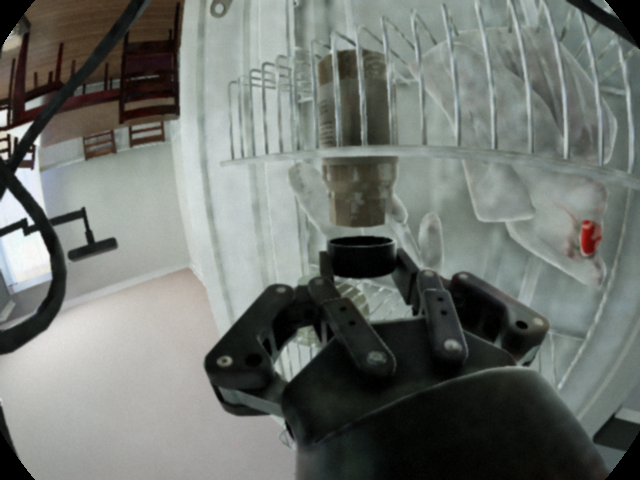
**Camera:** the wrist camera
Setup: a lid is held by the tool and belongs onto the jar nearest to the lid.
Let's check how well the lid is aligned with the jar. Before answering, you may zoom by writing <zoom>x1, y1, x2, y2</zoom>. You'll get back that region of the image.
<zoom>300, 170, 430, 300</zoom>
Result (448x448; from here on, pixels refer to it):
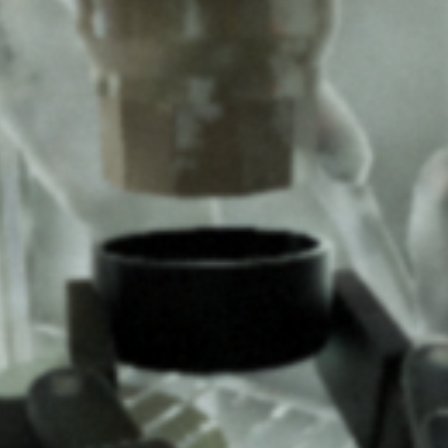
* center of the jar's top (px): (209, 169)
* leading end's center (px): (211, 243)
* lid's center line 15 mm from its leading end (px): (212, 322)
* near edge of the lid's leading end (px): (211, 265)
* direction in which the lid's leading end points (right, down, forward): [-0.04, -0.99, -0.15]
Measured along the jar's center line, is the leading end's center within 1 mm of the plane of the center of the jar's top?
no
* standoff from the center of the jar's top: 13 mm
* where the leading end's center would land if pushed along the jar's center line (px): (210, 173)
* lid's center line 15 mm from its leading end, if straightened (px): (211, 317)
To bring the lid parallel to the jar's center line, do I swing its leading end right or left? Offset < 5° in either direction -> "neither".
neither
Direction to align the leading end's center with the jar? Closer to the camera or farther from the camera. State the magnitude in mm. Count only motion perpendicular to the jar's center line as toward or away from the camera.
Hard to tell from this view: probably between 1 mm closer and 9 mm farther. A closer look or another angle would help.
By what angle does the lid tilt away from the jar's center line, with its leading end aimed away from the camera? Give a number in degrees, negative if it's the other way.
+11
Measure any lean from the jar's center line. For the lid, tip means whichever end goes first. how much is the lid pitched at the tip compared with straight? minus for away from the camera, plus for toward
-11°
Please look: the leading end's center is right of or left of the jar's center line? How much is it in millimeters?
0 mm
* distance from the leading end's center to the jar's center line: 3 mm
